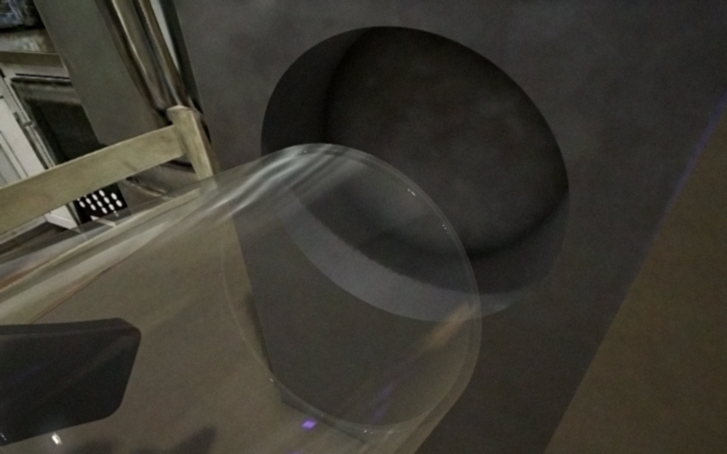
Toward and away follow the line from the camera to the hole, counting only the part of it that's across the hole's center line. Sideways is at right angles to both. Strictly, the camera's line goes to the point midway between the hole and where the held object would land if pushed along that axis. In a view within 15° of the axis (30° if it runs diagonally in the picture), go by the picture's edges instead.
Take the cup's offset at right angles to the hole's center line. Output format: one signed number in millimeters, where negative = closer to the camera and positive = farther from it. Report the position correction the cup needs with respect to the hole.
-22

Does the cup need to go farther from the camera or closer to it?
Closer to the camera, by 22 mm.

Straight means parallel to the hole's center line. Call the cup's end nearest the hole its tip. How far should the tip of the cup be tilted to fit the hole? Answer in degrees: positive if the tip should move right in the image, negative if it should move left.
-12°

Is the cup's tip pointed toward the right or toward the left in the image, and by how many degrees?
Toward the right, 12°

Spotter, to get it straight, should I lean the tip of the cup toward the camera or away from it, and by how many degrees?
Toward the camera, 14°

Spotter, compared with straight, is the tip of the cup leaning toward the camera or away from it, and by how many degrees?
Away from the camera, 14°
